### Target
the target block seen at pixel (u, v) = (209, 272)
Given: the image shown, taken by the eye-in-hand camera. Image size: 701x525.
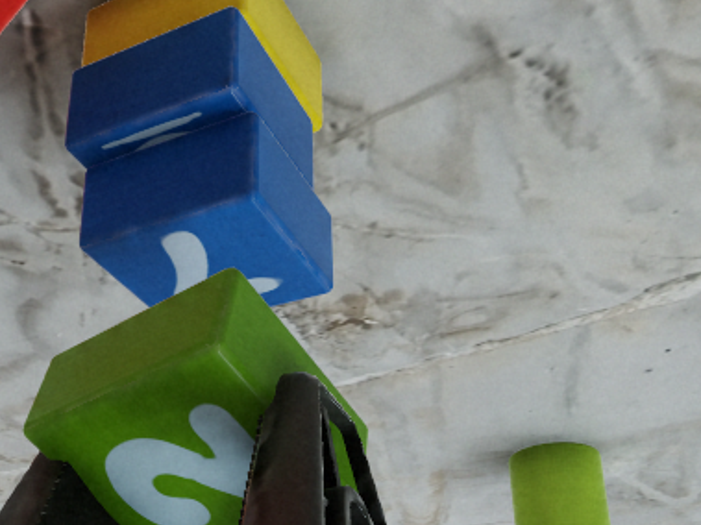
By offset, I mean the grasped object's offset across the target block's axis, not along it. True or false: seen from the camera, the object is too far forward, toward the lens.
True
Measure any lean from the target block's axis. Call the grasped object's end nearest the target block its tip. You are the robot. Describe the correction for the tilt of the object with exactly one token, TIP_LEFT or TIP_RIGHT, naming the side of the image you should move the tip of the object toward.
TIP_LEFT
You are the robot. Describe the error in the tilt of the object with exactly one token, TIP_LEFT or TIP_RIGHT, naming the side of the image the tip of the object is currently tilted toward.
TIP_RIGHT
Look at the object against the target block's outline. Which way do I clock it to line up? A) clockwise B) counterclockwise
A
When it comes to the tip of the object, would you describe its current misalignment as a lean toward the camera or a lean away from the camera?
Away
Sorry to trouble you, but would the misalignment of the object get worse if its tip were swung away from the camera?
Yes
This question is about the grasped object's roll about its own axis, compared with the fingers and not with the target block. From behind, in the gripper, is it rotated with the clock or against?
against
